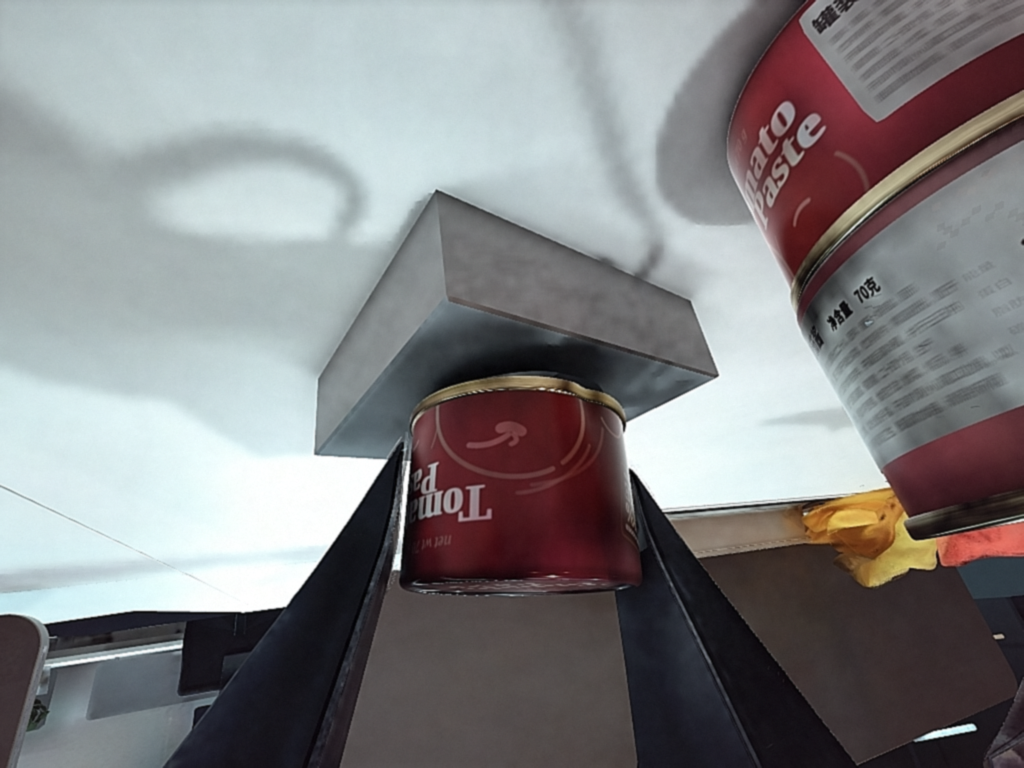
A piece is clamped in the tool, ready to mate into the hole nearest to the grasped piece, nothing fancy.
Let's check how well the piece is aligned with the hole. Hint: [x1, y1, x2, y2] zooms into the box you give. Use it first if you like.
[270, 190, 730, 650]
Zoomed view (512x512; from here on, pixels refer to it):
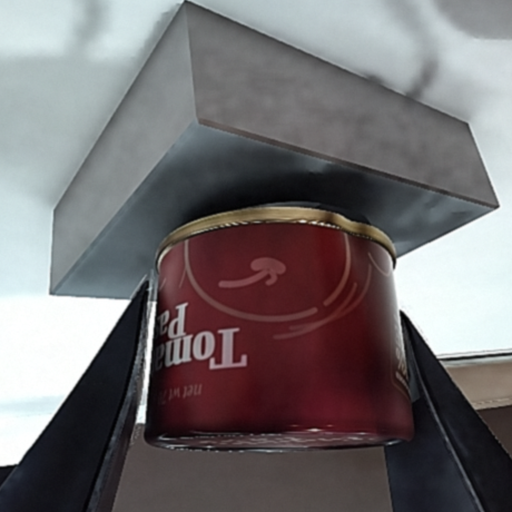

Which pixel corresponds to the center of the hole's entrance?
(270, 251)

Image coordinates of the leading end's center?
(275, 261)

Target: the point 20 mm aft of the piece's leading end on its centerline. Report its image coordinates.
(277, 348)

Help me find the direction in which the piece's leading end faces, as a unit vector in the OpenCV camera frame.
[-0.01, -0.88, 0.47]

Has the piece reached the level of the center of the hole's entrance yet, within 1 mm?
No

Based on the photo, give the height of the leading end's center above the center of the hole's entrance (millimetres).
9.2

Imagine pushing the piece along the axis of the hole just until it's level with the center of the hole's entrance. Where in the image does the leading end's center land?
(270, 225)

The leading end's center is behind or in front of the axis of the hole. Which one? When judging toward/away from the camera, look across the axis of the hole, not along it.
In front

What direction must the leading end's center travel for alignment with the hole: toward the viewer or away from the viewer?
Away

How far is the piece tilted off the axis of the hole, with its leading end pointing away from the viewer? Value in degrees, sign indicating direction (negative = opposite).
2

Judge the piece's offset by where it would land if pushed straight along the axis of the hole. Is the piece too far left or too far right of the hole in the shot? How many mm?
Right, 1.0 mm

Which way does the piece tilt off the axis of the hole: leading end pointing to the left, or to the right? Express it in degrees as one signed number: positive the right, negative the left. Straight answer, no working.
7

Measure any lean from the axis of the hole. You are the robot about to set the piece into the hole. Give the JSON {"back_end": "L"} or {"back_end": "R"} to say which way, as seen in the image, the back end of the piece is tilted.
{"back_end": "L"}
